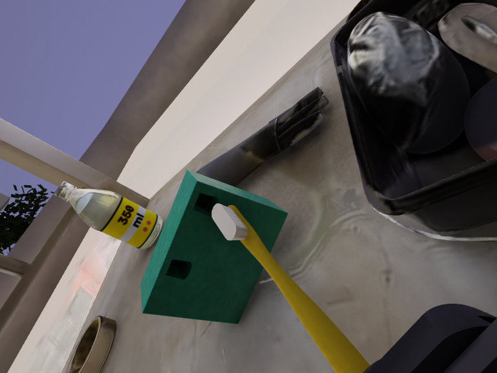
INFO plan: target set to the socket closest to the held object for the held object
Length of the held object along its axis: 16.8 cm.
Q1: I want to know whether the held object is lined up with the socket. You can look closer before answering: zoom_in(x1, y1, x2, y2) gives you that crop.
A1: zoom_in(150, 170, 260, 280)
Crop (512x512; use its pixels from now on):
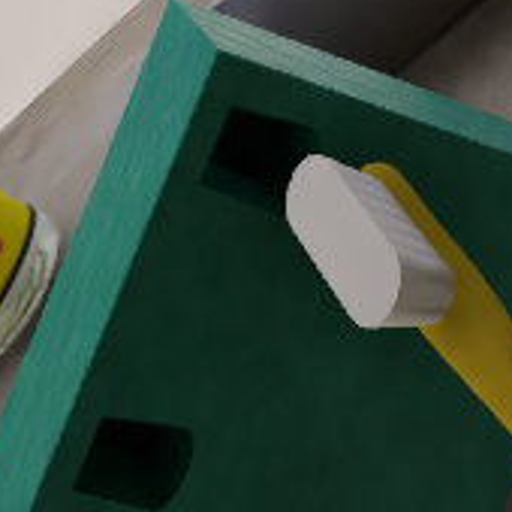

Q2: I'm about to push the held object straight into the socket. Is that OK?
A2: No. Swing the held object's back end 8° left and 16° up in the image, pivoting on its leading end. Shift the held object 5 mm left and 3 mm down in the image. Then guide it straight in.
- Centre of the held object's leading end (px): [332, 177]
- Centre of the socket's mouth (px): [264, 161]
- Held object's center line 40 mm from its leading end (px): [474, 370]
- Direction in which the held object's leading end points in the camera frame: [-0.48, -0.50, 0.72]
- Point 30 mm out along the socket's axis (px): [320, 234]
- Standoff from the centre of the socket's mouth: 17 mm
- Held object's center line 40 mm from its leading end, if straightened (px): [436, 296]
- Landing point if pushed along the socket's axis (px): [298, 140]
